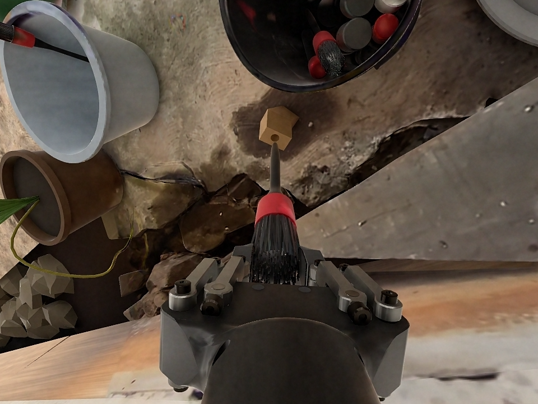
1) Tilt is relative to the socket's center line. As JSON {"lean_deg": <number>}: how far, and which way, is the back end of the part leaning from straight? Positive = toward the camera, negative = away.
{"lean_deg": 12}
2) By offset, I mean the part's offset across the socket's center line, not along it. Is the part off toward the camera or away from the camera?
toward the camera
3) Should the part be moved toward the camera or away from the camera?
away from the camera
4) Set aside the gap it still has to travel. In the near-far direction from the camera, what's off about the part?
It's too near the camera.
